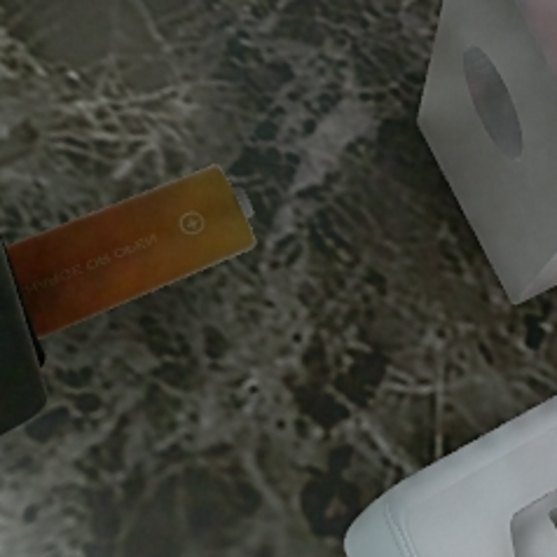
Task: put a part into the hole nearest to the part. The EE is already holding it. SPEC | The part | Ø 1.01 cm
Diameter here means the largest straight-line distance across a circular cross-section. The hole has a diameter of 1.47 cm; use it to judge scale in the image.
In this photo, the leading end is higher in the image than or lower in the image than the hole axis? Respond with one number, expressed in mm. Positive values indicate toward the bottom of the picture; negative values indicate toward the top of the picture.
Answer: -0.5
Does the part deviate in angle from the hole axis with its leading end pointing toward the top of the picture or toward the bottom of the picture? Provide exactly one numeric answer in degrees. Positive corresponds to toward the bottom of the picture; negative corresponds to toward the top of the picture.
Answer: 0
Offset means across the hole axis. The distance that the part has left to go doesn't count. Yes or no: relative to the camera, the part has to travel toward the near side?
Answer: Yes
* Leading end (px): (248, 200)
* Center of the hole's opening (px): (492, 103)
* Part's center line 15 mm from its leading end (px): (114, 255)
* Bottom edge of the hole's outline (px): (516, 160)
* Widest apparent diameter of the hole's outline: 125 px
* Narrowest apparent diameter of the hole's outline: 37 px
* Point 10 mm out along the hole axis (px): (416, 135)
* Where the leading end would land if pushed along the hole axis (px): (483, 102)
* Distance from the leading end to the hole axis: 3.1 mm
